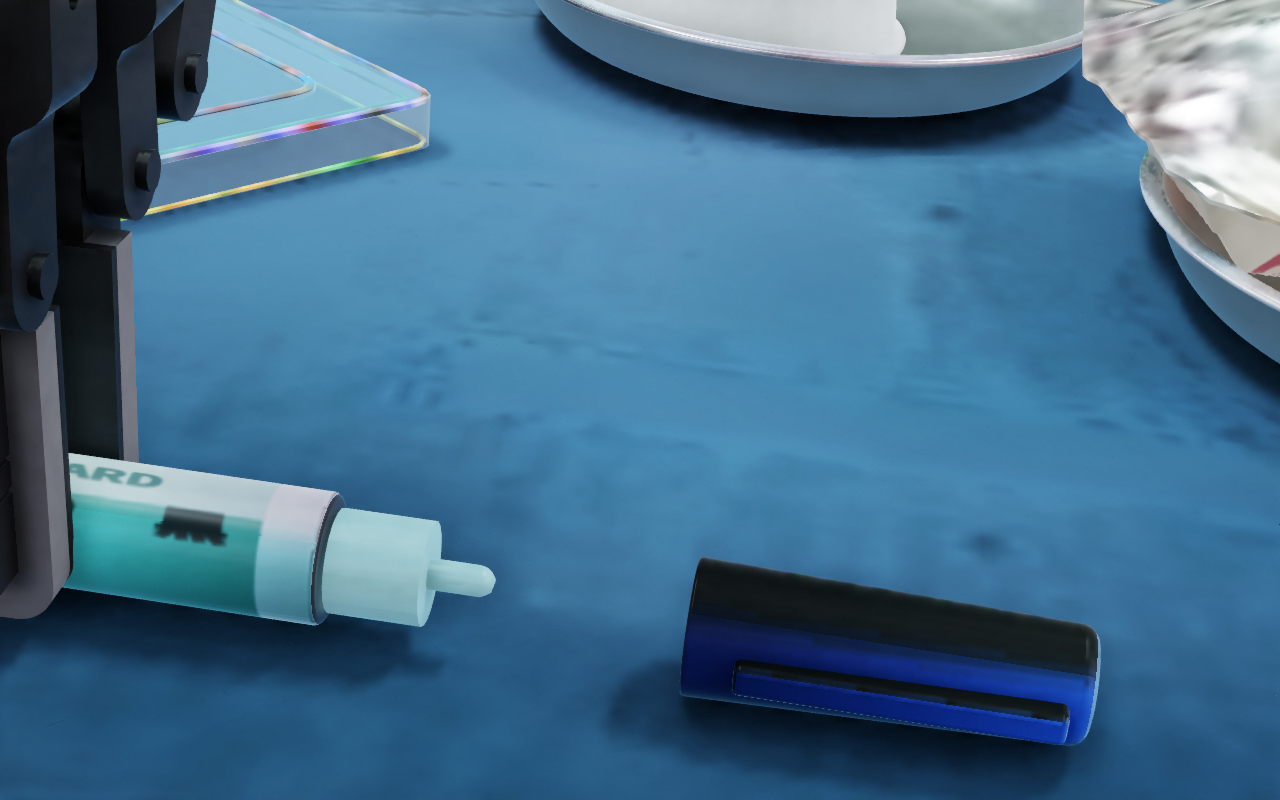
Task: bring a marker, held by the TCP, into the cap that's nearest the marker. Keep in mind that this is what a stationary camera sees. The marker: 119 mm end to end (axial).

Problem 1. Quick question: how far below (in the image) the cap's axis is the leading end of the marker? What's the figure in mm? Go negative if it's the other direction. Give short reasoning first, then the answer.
Leading end at (495, 583), cap at (690, 625)
Gap along the axis ≈ 23.3 mm
Pushed straight in, it lands at (692, 613)
Its miss has a component of 12.6 px up in the image
Scale that way ≈ 8.64 px/mm
Offset = 12.6 / 8.64 = 1.5 mm
Final answer: -1.5
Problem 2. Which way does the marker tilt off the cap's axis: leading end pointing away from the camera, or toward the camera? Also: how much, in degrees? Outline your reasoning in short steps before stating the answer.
Leading end at (495, 583)
30 mm back along its center line: (246, 547)
If it were straight, that would be at (247, 546)
The difference has a component of 0.3 px toward the camera
At about 2.21 px/mm, that's 0.3 / 2.21 = 0.1 mm
Its tail end leans asin(0.1 / 30) = 0° that way
Final answer: 0 degrees
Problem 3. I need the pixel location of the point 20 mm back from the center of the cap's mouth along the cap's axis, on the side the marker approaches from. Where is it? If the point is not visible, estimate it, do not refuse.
(521, 600)
